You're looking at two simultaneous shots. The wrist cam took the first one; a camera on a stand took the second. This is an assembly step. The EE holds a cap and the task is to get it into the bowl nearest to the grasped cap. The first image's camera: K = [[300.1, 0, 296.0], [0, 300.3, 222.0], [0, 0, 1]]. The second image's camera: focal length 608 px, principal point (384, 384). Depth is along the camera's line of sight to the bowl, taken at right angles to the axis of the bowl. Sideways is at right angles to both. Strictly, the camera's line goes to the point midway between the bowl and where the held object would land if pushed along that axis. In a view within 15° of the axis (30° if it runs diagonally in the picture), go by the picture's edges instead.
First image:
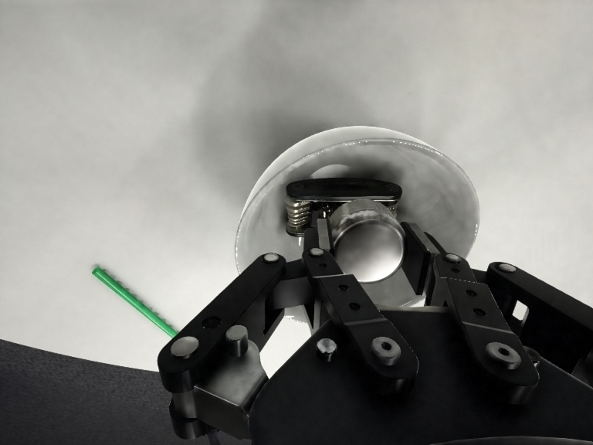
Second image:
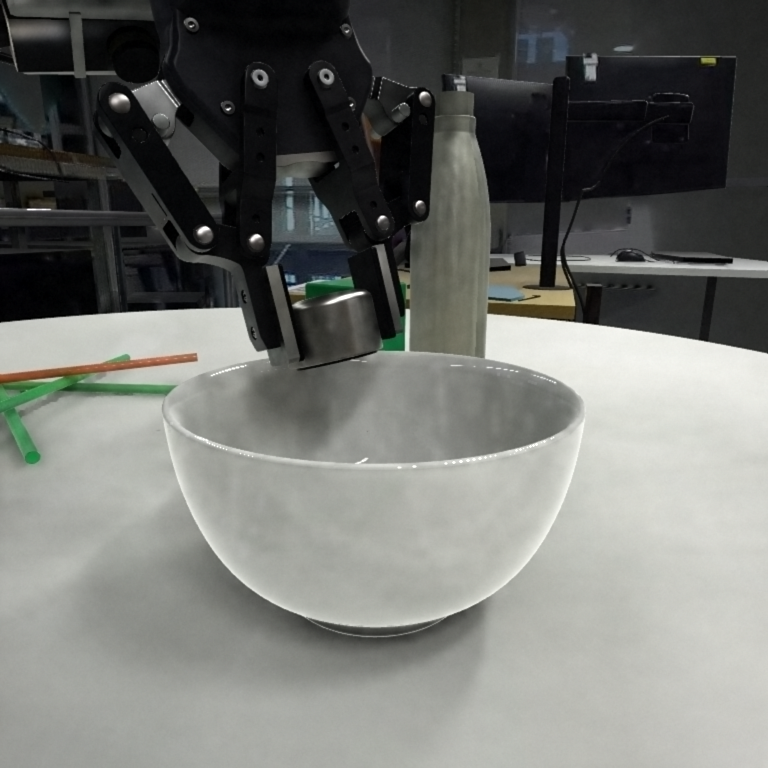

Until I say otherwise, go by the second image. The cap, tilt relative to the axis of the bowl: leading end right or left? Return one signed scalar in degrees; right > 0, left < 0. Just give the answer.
+13
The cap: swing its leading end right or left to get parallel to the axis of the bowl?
left
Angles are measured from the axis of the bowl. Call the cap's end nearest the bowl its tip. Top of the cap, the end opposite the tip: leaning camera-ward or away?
Away
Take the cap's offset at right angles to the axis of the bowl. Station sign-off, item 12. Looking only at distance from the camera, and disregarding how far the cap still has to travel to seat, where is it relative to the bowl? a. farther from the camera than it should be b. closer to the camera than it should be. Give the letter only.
a
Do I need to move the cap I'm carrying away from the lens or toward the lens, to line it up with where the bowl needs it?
I need to move it toward the lens.
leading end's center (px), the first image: (360, 231)
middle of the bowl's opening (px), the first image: (356, 253)
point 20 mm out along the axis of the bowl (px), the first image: (364, 277)
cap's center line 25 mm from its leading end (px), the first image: (368, 252)
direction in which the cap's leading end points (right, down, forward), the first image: [0.03, -0.39, 0.92]
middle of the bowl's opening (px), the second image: (374, 391)
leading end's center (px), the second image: (337, 361)
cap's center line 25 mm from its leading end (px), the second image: (322, 300)
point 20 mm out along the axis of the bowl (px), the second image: (374, 339)
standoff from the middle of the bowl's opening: 7 mm
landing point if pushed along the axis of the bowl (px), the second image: (337, 378)
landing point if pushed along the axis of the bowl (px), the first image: (357, 223)
